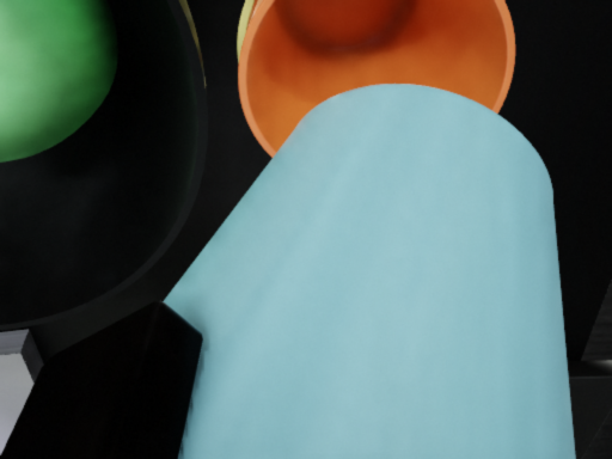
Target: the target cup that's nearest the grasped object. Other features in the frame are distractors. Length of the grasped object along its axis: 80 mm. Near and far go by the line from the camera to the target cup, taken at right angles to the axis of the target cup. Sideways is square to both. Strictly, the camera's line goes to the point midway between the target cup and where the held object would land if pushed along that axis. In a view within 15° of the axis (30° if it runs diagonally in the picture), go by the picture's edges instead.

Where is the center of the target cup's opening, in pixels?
(377, 82)

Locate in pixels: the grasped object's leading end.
(412, 188)

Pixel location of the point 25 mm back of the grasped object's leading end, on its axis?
(385, 278)

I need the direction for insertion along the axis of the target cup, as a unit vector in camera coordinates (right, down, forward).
[-0.07, -0.64, 0.76]

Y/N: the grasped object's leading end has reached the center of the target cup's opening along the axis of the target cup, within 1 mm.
No

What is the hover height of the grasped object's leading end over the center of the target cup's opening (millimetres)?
50.3 mm

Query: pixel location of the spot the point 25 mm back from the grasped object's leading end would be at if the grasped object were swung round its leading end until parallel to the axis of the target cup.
(438, 267)

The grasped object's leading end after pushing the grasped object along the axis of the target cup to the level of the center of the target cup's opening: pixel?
(377, 82)

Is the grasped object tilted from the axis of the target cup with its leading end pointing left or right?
Right

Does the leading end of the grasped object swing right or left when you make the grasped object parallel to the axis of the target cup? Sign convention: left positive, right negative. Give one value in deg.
24

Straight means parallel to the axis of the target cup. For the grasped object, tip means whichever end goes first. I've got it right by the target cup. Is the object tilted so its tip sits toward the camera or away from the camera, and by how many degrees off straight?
Tip toward the camera, 2°

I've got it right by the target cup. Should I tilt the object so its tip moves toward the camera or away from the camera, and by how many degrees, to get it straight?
Tip away from the camera, 2°
